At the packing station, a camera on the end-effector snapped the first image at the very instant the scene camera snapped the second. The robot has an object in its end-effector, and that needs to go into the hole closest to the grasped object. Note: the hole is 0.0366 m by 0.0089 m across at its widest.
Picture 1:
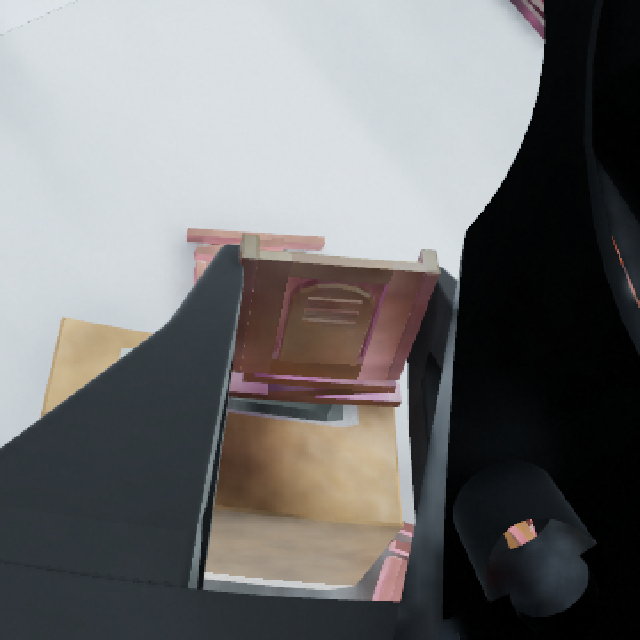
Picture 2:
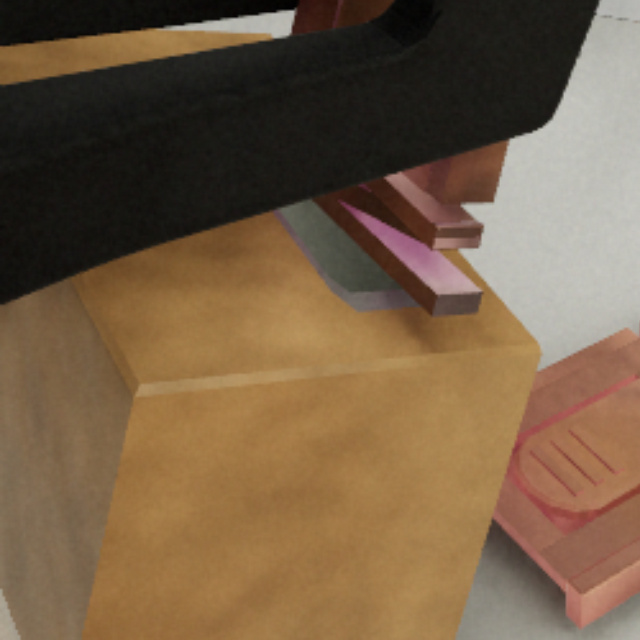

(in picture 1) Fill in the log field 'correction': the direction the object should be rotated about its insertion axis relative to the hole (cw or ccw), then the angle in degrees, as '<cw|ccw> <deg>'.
cw 1.7

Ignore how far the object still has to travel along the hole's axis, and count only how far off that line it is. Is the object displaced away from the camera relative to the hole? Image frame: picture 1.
Yes

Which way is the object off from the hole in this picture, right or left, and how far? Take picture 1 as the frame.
Right, 10.9 mm

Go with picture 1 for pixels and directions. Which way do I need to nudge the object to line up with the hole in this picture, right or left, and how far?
Left, 10.9 mm

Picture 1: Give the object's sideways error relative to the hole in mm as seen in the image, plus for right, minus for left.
+10.9 mm

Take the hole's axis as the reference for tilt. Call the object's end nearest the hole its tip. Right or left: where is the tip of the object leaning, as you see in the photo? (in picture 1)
right
